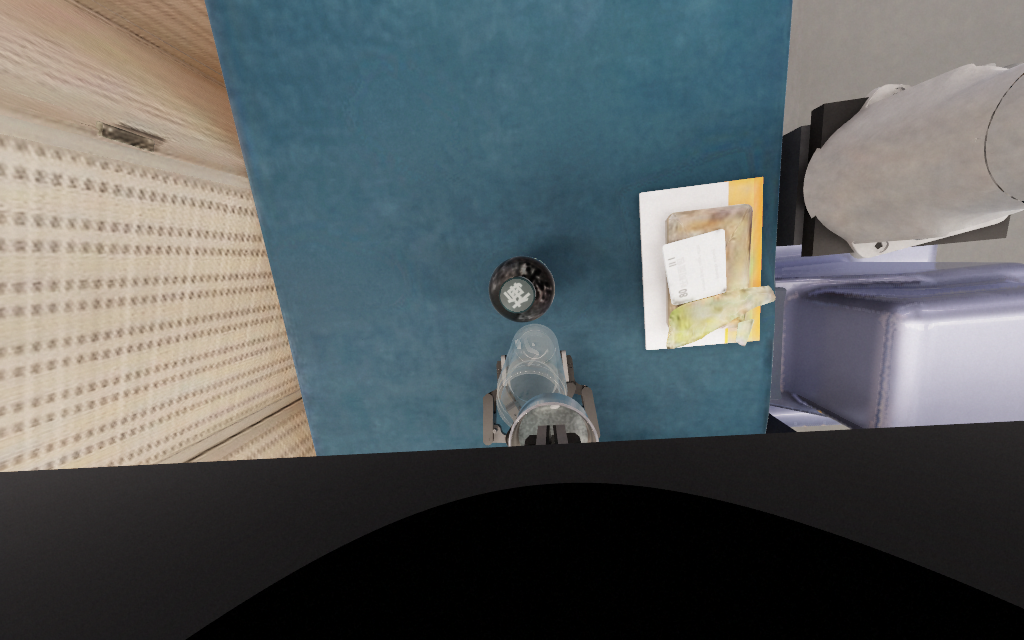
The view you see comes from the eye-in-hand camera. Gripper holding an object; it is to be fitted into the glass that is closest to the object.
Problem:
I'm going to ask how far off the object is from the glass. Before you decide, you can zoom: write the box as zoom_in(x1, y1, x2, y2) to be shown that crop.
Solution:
zoom_in(430, 280, 670, 520)
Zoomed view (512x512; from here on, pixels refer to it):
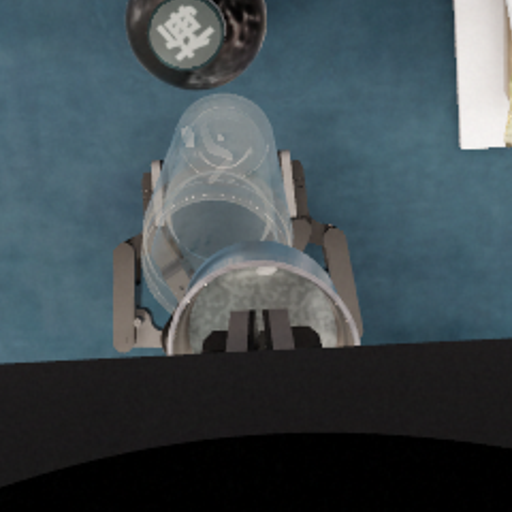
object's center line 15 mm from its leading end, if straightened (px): (262, 347)
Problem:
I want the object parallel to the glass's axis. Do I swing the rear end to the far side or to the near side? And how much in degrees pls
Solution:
far side, 6.0°
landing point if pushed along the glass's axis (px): (255, 222)
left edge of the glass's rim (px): (149, 259)
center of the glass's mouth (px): (215, 262)
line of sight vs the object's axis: 24.8°
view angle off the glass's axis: 26.5°
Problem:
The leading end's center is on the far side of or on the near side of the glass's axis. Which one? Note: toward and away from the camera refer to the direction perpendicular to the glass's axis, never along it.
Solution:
near side
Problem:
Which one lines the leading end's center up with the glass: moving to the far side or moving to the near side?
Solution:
far side
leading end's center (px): (261, 318)
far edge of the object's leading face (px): (259, 394)
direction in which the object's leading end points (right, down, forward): [0.11, -0.09, 0.99]
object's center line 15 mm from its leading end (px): (262, 342)
